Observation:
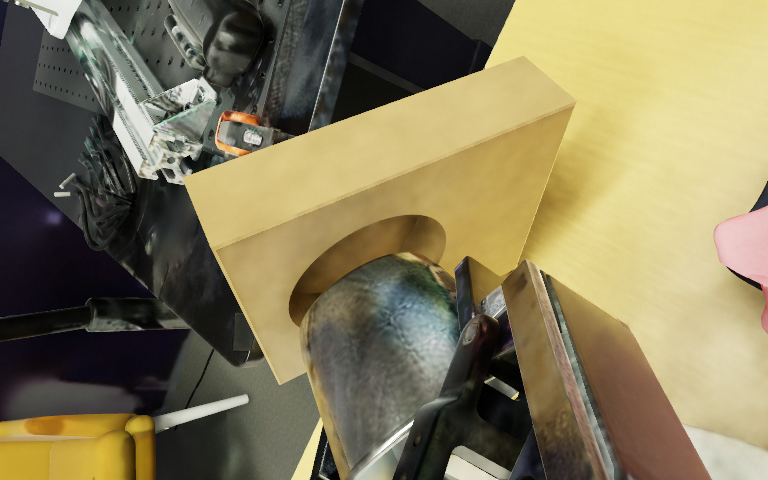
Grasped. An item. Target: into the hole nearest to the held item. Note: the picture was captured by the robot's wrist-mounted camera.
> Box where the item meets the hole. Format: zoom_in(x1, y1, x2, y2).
zoom_in(150, 120, 510, 480)
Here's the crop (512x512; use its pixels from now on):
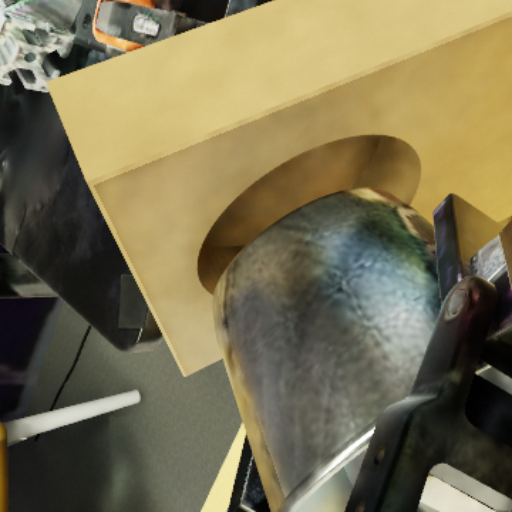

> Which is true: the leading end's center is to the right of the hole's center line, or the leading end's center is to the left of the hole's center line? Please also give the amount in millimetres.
Left, 6.3 mm

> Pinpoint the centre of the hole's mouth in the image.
(314, 225)

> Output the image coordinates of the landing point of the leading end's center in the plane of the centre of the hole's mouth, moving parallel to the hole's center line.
(296, 239)

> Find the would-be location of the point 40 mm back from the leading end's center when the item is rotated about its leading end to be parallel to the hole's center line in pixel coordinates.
(380, 383)

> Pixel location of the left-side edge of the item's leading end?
(216, 314)

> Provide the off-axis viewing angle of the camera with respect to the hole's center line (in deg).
61 deg

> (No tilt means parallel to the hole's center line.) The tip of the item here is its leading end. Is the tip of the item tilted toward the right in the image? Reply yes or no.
no

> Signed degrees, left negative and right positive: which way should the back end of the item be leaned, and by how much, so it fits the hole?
-2°

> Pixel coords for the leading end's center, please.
(306, 255)

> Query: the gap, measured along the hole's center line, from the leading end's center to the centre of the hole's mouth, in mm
5.8 mm

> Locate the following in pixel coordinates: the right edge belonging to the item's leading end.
(393, 199)

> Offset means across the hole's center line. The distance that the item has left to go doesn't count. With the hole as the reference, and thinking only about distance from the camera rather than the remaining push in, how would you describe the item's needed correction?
Closer to the camera

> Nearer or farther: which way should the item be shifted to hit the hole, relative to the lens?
Nearer

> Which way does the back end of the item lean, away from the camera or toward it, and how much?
Away from the camera, 3 degrees.

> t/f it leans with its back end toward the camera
false

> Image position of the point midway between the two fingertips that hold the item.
(374, 306)
